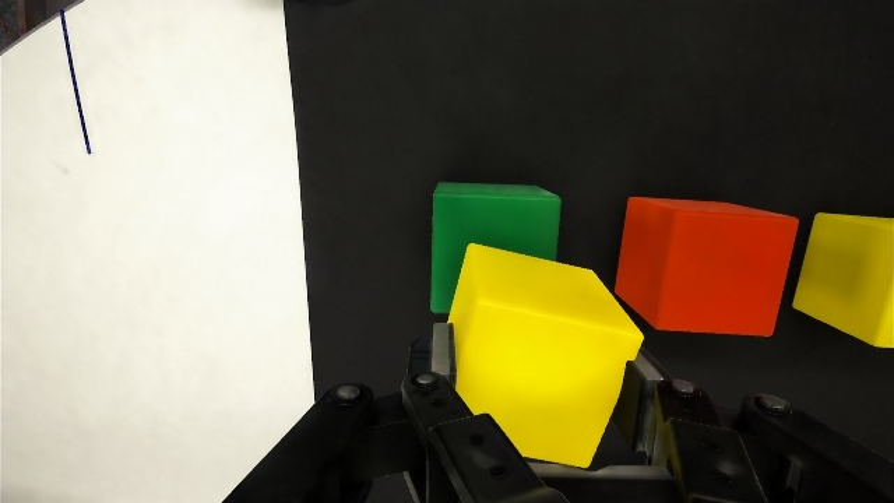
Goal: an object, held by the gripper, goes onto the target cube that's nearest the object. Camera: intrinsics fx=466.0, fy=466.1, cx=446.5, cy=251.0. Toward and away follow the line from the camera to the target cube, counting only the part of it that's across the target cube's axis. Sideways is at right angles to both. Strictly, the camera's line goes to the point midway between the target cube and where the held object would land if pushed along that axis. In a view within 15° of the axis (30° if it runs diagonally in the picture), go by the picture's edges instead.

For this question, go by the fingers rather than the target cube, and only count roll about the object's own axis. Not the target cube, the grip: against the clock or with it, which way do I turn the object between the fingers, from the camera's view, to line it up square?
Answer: against

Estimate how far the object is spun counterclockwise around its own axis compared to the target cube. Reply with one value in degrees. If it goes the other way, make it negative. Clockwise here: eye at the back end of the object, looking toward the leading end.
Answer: -11

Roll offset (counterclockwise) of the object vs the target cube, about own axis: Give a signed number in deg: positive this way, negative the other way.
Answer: -11

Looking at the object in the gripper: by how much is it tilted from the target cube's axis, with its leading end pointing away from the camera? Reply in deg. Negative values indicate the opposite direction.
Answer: -6

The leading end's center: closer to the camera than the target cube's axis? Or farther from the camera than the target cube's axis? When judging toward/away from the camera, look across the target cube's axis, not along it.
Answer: Farther

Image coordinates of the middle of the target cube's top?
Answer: x=494, y=257

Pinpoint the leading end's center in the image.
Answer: x=513, y=313

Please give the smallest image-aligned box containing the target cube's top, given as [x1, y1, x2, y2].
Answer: [430, 192, 562, 318]

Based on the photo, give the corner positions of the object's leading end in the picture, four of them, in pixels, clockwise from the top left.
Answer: x=468, y=241, x=594, y=269, x=554, y=377, x=438, y=354

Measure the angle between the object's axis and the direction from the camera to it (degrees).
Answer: 28

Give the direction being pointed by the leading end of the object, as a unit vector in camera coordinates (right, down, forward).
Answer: [-0.01, -0.34, 0.94]

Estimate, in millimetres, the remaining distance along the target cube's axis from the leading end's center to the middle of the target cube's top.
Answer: Unclear when looking along the axis: about 0 to 17 mm. A look from the side would settle it.

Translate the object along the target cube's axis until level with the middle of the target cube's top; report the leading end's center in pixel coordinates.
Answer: x=511, y=307

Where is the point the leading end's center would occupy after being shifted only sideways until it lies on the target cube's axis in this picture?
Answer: x=495, y=261
